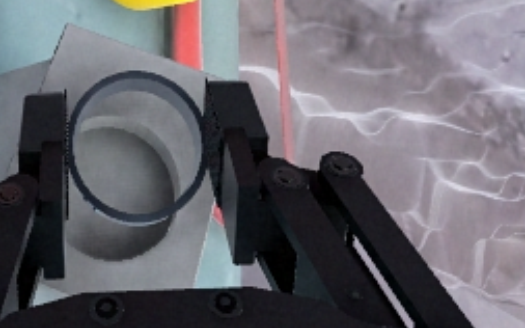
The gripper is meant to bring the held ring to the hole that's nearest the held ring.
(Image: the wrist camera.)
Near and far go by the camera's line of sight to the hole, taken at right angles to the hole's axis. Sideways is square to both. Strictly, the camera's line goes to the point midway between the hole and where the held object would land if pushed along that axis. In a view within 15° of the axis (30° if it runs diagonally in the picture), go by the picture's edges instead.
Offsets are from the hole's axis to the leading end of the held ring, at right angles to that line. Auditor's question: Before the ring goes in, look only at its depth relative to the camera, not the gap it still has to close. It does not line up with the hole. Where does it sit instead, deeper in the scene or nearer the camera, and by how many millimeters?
Deeper in the scene, 4.4 mm
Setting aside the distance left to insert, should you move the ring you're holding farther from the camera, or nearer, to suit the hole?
Nearer
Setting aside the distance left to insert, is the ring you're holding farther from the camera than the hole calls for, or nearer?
Farther
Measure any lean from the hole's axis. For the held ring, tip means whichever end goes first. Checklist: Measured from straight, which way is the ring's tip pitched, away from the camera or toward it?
The tip is pitched 11.1° away from the camera.
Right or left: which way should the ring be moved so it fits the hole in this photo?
left
